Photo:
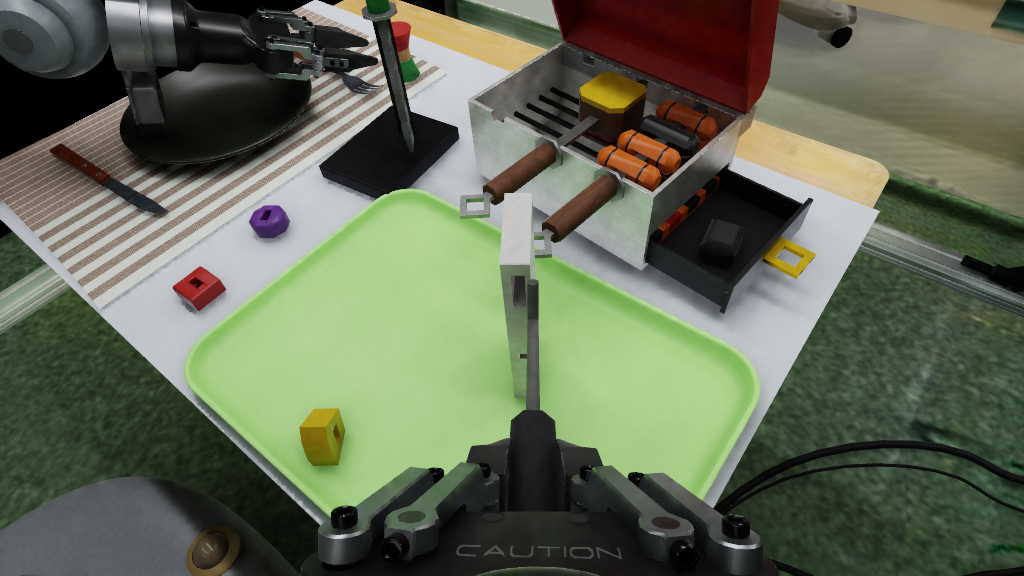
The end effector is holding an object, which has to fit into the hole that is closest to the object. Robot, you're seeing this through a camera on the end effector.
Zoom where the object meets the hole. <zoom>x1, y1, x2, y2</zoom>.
<zoom>380, 200, 680, 500</zoom>
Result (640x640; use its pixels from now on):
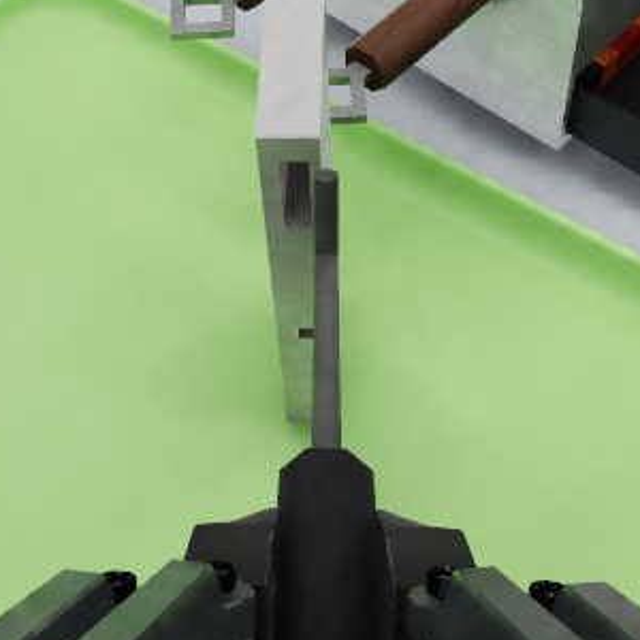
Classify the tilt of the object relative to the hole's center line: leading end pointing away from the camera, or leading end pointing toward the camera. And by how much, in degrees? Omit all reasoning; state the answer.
25 degrees away
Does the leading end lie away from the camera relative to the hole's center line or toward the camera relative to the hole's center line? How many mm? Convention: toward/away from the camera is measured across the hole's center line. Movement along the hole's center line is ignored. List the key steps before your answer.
Leading end at (326, 217), hole at (296, 196)
Gap along the axis ≈ 14.3 mm
Pushed straight in, it lands at (327, 173)
Its miss has a component of 24.1 px toward the camera
Scale that way ≈ 2.41 px/mm
Offset = 24.1 / 2.41 = 10.0 mm
Answer: 10.0 mm toward
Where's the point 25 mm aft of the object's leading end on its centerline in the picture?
(326, 266)
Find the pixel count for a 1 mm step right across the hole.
3.8
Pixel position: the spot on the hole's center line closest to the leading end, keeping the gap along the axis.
(294, 239)
